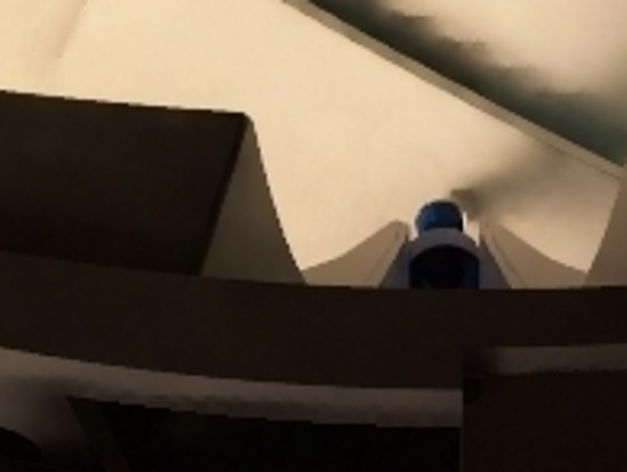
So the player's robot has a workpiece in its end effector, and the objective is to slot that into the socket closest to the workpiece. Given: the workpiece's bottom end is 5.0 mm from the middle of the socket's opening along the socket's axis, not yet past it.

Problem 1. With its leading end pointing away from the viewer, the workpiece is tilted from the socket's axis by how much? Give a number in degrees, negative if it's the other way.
-1

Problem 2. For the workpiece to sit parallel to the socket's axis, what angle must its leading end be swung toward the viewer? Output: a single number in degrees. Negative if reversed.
-1

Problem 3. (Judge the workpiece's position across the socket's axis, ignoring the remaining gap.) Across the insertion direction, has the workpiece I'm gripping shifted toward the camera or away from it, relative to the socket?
It has shifted toward the camera.

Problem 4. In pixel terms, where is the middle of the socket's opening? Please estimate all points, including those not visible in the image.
(440, 222)

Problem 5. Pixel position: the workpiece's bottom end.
(439, 221)

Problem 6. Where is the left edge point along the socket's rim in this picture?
(416, 225)

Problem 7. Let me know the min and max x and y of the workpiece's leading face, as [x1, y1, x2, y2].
[417, 200, 462, 241]

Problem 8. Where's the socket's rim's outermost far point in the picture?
(443, 245)

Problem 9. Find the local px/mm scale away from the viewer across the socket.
5.1

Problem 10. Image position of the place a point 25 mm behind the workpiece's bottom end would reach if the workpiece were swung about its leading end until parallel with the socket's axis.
(445, 272)

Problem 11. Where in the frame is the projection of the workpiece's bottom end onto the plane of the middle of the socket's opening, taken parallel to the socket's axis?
(438, 212)
